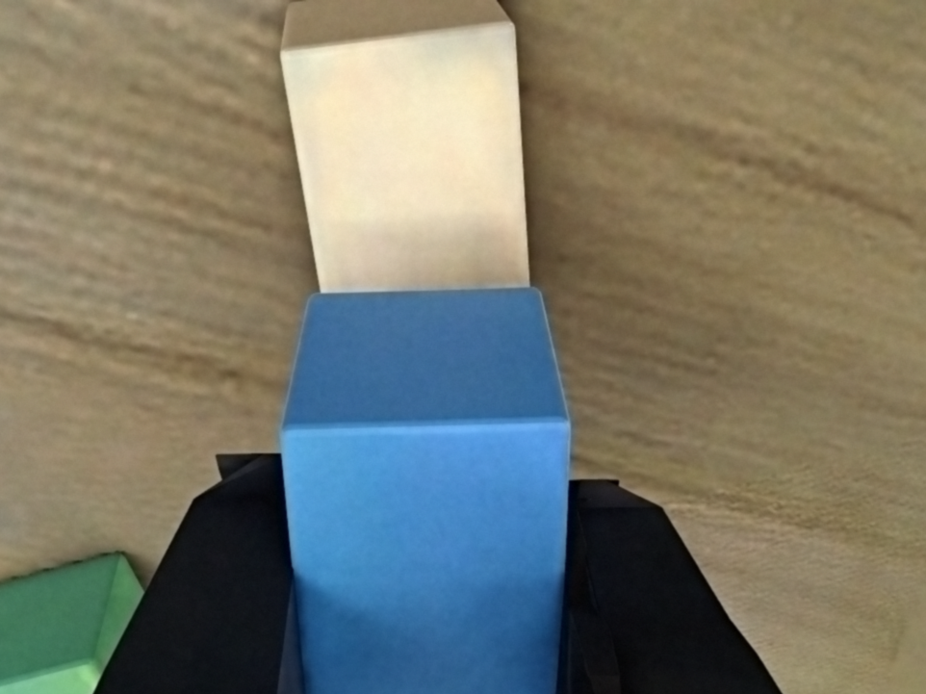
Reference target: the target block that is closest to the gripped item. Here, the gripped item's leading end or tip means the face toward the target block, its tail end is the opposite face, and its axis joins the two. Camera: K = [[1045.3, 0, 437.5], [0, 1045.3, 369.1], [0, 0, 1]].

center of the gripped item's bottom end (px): (432, 491)
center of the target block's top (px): (422, 256)
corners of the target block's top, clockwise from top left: (275, 48), (517, 19), (540, 423), (345, 449)
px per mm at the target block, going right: 7.2
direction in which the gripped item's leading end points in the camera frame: [-0.01, -0.50, 0.87]
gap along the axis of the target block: 24.7 mm
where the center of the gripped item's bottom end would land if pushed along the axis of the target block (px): (417, 391)
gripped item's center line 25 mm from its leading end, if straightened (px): (453, 631)
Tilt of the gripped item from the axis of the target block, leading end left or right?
right
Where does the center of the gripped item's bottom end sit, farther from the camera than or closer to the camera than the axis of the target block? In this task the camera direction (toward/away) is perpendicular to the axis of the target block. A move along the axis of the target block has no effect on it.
farther
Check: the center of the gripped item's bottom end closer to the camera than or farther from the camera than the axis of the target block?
farther
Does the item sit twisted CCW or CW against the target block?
It sits twisted 5.4° CW.
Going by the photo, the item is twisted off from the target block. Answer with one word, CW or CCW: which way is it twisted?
CW
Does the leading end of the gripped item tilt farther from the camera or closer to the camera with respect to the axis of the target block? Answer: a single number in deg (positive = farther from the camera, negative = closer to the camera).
+0.8
